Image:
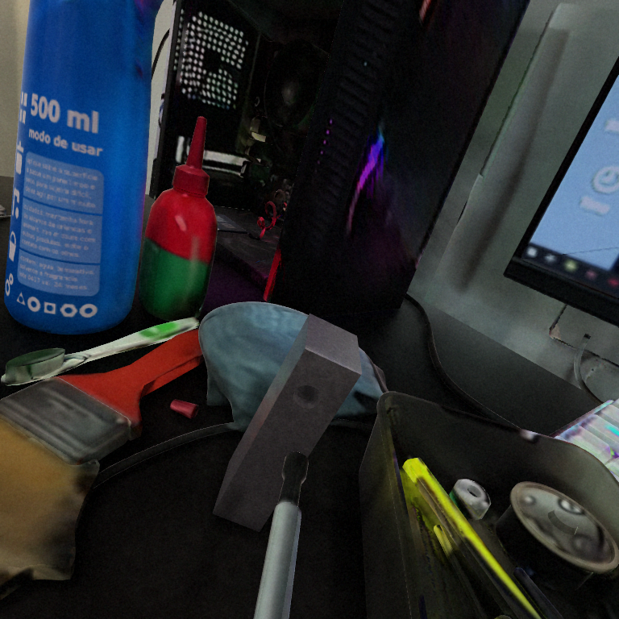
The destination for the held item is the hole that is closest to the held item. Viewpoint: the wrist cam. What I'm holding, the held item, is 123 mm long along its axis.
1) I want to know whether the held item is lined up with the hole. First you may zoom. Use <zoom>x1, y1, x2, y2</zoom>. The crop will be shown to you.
<zoom>140, 320, 420, 600</zoom>
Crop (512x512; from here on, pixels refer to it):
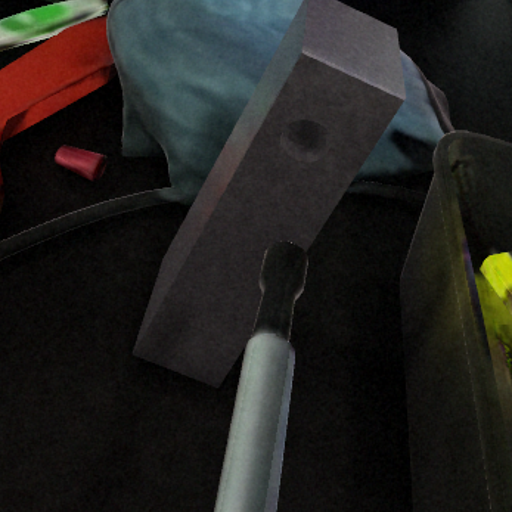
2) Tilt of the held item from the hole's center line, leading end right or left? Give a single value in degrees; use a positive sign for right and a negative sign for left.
2
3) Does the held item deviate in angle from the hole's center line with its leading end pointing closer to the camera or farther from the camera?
closer
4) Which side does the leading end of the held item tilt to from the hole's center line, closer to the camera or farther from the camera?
closer
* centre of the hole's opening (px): (305,141)
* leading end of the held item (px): (286,254)
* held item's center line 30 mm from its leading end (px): (249,494)
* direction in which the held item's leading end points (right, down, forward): [0.10, -0.45, 0.89]
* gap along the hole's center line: 26 mm
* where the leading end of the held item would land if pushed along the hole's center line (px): (299,140)
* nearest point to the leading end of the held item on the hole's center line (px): (294,255)
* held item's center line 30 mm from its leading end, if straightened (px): (261,480)
